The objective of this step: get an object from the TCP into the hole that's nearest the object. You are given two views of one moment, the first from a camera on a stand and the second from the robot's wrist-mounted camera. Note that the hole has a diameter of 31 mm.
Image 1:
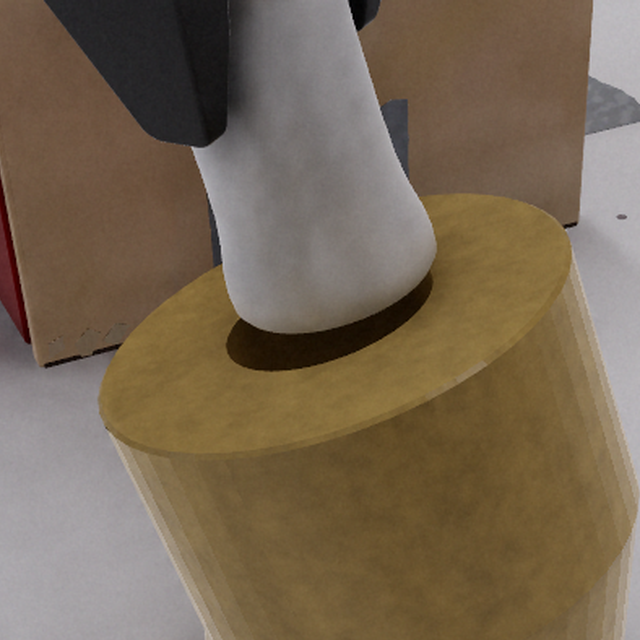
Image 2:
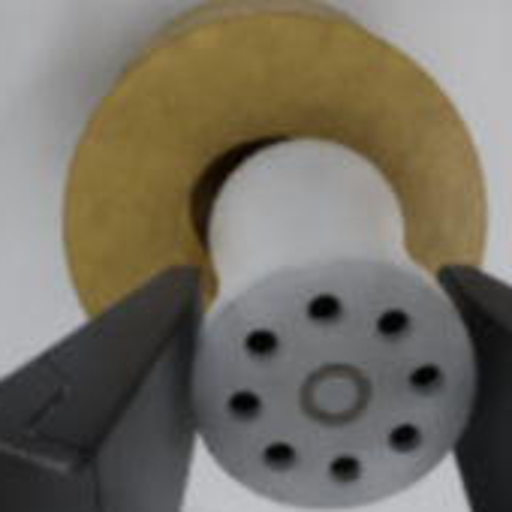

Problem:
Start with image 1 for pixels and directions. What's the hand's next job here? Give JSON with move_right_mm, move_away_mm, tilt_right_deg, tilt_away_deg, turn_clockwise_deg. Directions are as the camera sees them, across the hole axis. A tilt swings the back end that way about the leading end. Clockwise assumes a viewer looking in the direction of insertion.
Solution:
{"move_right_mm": -2.7, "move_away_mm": -3.7, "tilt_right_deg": -2, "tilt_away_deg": 3, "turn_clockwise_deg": 0}
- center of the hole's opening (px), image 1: x=328, y=311
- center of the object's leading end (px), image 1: x=337, y=280
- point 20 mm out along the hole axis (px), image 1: x=279, y=184
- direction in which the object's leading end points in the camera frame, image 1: [0.26, 0.78, 0.57]
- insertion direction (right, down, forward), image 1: [0.30, 0.79, 0.53]
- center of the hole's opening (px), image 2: x=276, y=231
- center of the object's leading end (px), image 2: x=305, y=230
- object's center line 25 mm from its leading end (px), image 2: x=315, y=286
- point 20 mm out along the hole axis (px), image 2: x=282, y=266
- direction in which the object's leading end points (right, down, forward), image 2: [0.03, -0.21, 0.98]
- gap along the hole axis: 2.4 mm
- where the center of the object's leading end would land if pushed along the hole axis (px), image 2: x=304, y=226
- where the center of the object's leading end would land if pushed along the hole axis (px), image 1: x=342, y=294

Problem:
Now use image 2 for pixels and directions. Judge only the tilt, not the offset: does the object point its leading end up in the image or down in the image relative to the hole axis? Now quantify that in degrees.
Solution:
3° up
